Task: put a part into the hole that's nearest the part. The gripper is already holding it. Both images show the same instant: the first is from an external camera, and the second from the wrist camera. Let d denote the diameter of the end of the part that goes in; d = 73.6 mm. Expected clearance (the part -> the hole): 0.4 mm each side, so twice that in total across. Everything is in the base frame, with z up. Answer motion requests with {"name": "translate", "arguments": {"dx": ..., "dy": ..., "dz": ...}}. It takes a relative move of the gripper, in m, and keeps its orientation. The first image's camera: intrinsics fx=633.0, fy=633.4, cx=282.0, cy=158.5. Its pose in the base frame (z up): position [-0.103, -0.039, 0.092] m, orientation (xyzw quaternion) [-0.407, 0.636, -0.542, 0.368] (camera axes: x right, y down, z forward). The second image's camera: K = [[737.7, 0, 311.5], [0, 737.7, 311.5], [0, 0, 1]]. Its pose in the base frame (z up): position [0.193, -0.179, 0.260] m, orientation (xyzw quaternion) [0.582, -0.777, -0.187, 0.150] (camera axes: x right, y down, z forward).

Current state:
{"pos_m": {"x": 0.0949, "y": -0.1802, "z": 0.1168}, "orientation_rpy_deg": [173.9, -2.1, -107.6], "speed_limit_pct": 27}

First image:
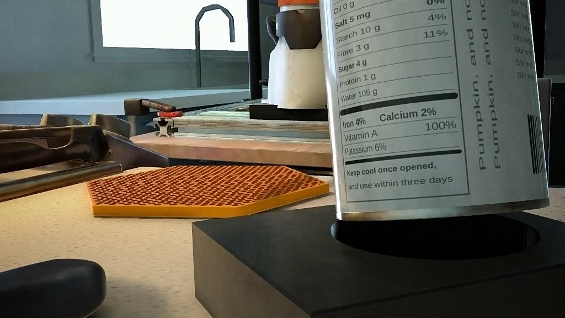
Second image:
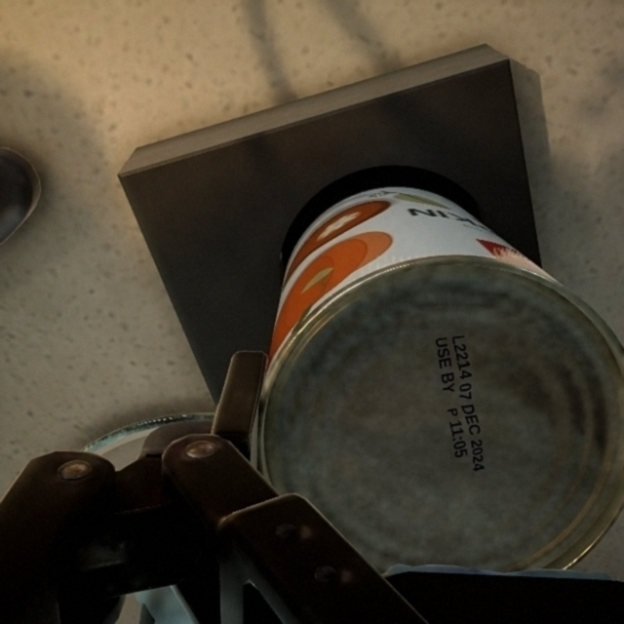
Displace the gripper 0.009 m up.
{"name": "translate", "arguments": {"dx": 0.0000, "dy": 0.0000, "dz": 0.0090}}

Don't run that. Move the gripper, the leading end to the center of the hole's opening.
{"name": "translate", "arguments": {"dx": 0.0056, "dy": -0.0008, "dz": -0.0076}}

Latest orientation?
[173.9, -2.1, -107.6]
